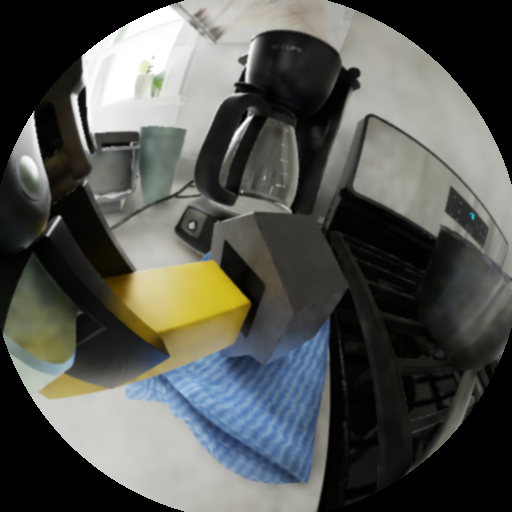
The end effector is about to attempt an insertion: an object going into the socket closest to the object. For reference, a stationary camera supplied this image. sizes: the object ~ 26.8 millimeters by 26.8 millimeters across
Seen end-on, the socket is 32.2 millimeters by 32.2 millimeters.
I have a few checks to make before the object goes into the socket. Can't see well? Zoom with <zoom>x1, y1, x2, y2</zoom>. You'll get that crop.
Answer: <zoom>140, 210, 330, 400</zoom>
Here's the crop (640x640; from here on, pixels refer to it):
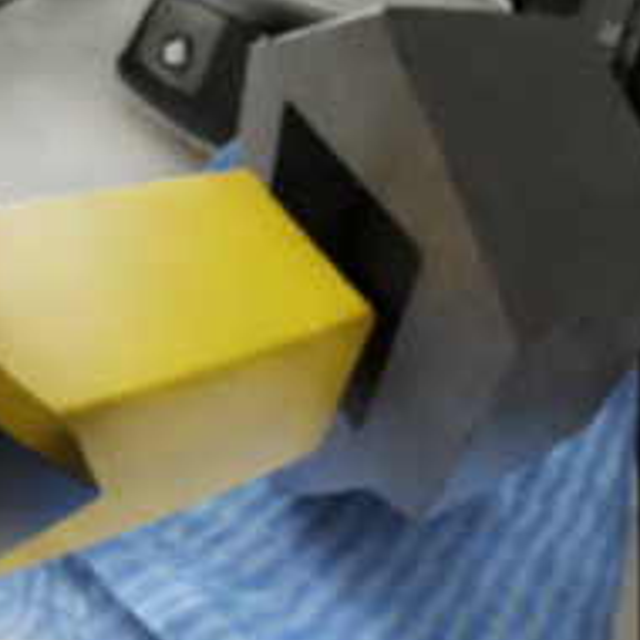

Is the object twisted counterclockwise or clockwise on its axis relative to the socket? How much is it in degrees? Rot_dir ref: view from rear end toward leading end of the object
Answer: clockwise, 2°

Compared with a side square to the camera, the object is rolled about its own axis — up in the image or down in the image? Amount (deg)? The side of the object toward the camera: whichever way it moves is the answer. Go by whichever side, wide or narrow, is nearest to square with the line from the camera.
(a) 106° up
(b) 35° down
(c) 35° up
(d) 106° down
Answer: c

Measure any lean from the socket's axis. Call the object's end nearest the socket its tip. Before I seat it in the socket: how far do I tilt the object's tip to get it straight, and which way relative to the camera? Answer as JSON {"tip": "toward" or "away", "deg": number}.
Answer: {"tip": "toward", "deg": 9}

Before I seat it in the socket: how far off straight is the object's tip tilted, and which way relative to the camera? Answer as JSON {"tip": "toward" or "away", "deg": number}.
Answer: {"tip": "away", "deg": 9}

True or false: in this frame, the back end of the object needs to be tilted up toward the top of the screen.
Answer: True

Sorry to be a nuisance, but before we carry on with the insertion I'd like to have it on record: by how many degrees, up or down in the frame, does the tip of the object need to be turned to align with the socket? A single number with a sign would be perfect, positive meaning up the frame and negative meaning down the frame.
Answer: -3°

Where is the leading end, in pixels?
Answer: [282, 313]

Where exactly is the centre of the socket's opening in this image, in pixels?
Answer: [319, 268]

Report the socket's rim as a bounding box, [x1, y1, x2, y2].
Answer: [257, 95, 425, 437]

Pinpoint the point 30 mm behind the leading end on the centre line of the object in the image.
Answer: [46, 381]

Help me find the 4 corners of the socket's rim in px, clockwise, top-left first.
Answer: [285, 95], [425, 253], [358, 437], [257, 276]

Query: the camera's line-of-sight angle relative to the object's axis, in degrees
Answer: 60°

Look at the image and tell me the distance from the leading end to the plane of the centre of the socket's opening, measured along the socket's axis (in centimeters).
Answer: 0.59 cm

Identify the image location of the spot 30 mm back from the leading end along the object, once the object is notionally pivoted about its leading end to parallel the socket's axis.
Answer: [40, 366]

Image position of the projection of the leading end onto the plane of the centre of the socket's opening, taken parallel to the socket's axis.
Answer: [324, 303]
